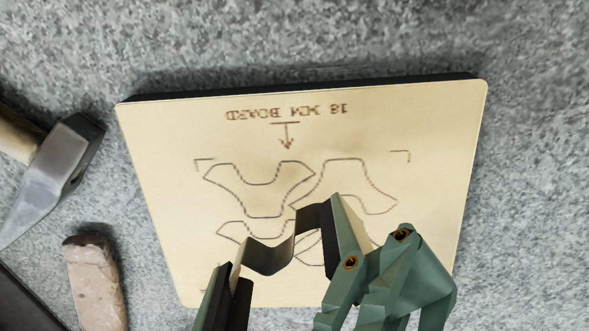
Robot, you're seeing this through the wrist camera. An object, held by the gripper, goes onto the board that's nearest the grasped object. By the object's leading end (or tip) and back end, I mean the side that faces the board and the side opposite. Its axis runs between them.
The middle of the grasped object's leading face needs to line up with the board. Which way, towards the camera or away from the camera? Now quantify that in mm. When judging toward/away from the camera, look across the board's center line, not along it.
Away, 9.8 mm
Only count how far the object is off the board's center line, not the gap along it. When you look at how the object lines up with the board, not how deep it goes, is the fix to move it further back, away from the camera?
Yes
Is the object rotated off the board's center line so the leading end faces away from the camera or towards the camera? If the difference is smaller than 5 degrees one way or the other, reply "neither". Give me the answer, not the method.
neither
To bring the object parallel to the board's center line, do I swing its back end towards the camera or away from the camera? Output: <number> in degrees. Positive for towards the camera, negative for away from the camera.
-3
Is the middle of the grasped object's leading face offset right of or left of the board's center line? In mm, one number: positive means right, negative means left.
-13.6
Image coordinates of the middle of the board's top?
(302,218)
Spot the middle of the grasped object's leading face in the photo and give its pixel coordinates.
(278,232)
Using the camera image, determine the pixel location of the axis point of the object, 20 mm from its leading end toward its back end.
(275,254)
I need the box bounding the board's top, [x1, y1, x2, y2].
[110, 77, 490, 309]
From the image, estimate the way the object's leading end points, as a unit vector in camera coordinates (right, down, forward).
[0.05, -0.43, 0.90]
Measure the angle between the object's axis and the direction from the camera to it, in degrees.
35 degrees
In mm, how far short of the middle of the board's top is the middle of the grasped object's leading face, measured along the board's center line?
28.2 mm
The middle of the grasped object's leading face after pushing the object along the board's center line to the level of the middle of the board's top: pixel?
(282,204)
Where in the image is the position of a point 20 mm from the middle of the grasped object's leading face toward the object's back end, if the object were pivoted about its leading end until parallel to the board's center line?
(275,256)
